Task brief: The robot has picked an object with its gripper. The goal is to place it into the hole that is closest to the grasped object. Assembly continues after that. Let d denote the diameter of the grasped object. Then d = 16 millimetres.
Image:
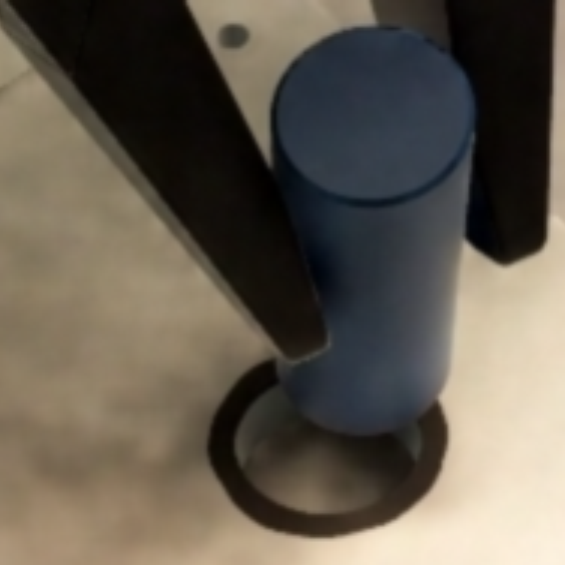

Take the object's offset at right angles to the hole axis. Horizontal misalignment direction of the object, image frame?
right
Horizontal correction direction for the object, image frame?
left
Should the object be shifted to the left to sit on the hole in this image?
Yes
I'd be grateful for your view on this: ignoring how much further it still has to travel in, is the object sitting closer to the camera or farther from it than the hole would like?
farther
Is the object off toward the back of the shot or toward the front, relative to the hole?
Toward the back
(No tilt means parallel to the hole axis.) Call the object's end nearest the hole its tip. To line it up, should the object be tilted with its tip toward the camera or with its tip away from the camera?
Tilt it 14° with its tip toward the camera.
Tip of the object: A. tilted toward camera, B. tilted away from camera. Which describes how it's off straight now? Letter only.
B
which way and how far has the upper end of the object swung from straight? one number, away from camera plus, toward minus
-14°
